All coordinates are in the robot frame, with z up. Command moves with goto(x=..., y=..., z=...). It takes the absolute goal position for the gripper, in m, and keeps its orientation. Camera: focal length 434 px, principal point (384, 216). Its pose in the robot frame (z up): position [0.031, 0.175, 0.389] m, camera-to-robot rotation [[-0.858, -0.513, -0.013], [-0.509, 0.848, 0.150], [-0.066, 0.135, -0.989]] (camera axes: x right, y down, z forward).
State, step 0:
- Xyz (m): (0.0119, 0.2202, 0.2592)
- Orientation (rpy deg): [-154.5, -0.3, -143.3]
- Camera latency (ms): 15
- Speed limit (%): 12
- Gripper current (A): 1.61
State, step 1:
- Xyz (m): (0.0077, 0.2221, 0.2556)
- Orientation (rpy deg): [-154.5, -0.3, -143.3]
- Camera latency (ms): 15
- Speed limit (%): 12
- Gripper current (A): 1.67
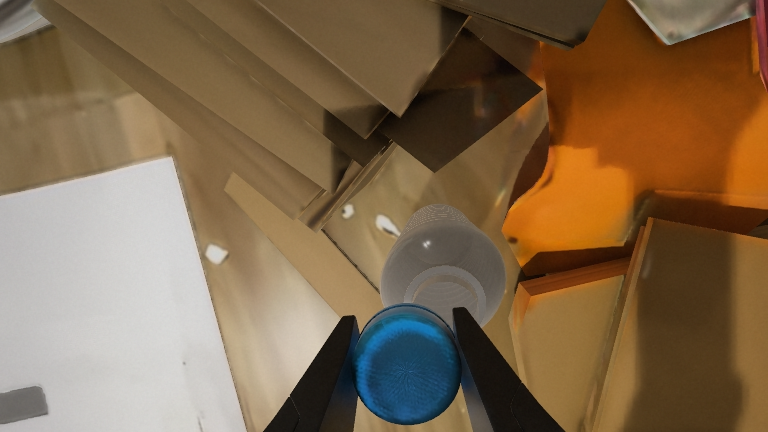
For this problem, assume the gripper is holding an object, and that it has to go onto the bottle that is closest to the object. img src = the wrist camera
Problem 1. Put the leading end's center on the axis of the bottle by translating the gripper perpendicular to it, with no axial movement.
goto(x=-0.0038, y=0.2139, z=0.2556)

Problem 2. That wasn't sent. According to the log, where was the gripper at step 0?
(0.0119, 0.2202, 0.2592)

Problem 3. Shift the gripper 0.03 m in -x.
goto(x=-0.0223, y=0.2221, z=0.2556)

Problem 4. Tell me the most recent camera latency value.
15 ms
